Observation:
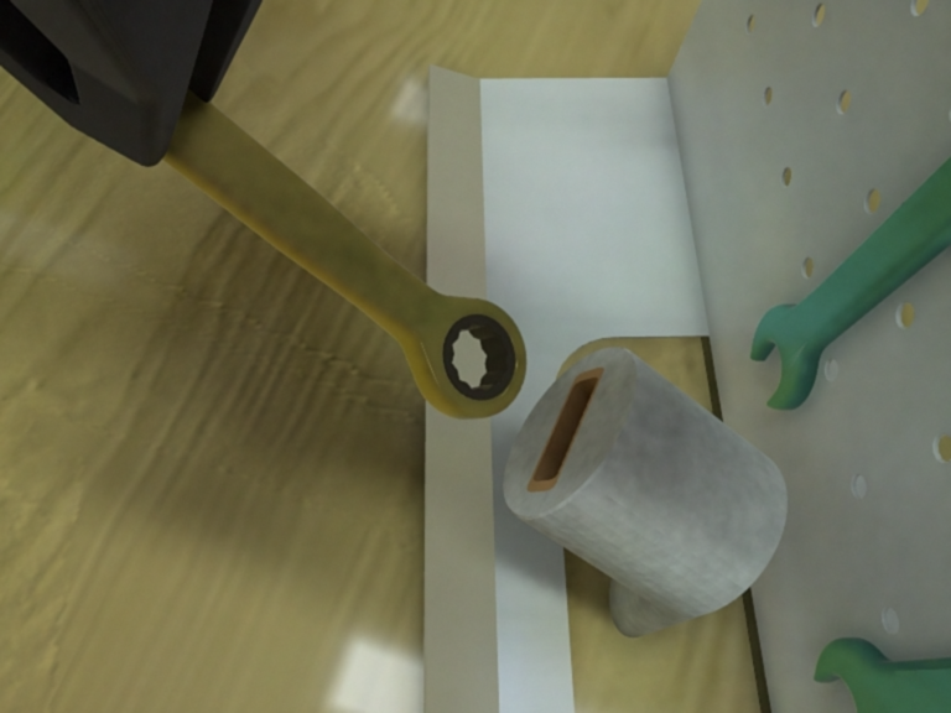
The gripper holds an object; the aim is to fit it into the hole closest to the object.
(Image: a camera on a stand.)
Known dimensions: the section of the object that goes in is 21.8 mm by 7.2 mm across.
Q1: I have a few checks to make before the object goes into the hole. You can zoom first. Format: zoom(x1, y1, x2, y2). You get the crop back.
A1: zoom(150, 110, 670, 630)
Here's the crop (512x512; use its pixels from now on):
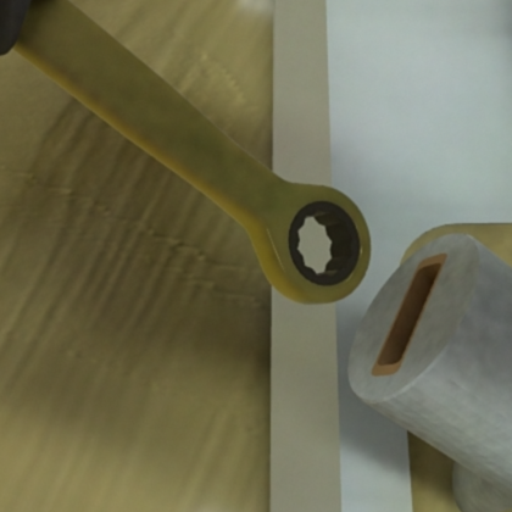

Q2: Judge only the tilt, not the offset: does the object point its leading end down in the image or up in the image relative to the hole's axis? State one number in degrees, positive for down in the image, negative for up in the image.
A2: +3.4

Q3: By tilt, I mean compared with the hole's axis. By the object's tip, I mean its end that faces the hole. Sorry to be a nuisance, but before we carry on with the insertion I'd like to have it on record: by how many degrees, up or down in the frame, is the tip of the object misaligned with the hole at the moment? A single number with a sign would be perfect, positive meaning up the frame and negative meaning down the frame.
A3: -3.4°

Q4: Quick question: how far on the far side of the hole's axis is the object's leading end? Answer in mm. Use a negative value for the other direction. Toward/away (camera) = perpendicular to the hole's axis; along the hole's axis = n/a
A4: +1.6

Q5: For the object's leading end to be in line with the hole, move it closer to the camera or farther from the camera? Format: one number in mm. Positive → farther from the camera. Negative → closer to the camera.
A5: -1.6

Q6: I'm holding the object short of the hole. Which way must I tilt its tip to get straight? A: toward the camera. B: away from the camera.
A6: A

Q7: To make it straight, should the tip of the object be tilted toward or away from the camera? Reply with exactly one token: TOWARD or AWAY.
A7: TOWARD
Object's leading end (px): [356, 278]
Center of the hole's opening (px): [409, 313]
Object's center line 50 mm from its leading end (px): [144, 106]
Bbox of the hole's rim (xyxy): [375, 261, 442, 366]
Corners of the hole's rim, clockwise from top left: [418, 268], [442, 261], [399, 363], [375, 366]
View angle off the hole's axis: 64.2°
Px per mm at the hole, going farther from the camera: 2.3
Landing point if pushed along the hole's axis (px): [405, 312]
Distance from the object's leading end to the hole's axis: 1.6 mm
